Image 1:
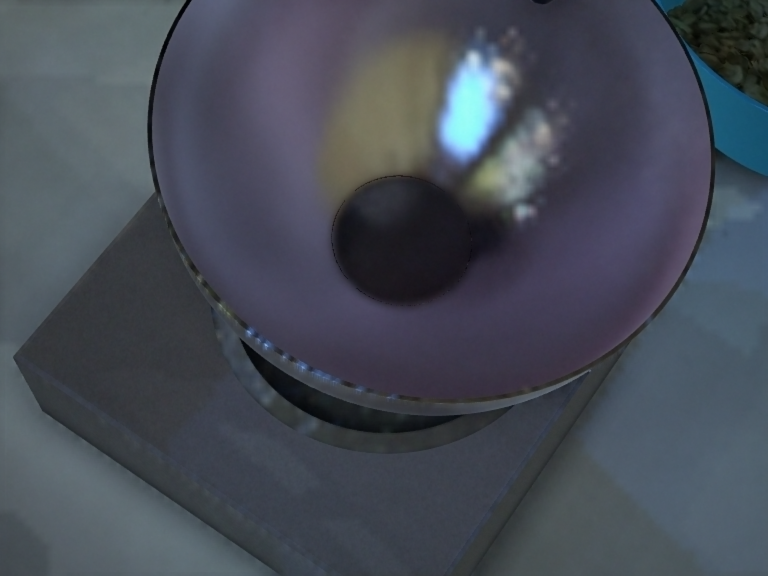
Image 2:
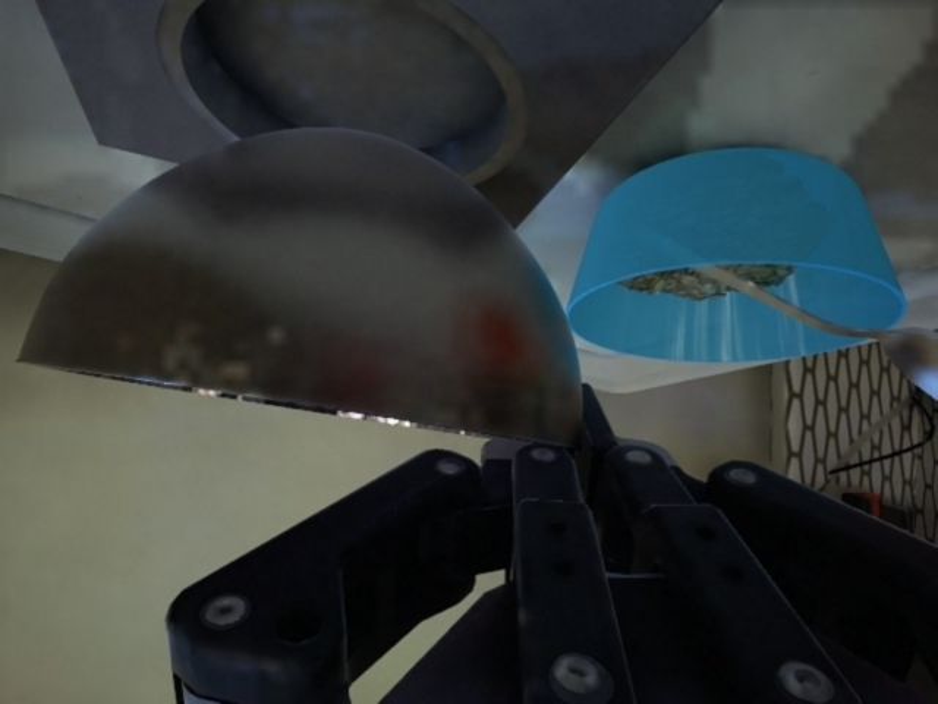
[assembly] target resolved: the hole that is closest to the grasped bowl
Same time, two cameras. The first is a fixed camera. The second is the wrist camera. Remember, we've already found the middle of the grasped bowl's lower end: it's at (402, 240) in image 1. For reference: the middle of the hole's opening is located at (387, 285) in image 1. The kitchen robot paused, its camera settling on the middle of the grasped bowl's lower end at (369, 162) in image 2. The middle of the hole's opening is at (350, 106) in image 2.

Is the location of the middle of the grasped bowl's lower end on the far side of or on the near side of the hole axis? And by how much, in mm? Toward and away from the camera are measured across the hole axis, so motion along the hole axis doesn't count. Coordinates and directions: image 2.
far side, 0.1 mm
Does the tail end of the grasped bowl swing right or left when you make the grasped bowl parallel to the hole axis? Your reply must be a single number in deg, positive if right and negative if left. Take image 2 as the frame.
+1
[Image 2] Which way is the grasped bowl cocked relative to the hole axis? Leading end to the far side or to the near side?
near side
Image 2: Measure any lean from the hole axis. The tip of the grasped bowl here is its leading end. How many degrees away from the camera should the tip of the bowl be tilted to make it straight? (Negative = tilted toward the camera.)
8°
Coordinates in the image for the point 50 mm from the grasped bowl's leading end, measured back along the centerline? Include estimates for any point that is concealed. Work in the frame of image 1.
(428, 154)
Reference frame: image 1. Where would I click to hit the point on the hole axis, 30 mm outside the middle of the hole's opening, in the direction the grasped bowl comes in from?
(386, 231)
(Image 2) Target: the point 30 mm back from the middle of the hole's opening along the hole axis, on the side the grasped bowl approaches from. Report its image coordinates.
(330, 213)
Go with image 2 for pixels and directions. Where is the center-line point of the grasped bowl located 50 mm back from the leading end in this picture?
(331, 359)
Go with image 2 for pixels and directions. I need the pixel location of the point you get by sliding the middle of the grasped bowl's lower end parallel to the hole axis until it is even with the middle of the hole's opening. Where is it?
(377, 113)
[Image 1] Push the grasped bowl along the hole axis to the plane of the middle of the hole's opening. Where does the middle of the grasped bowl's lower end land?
(402, 265)
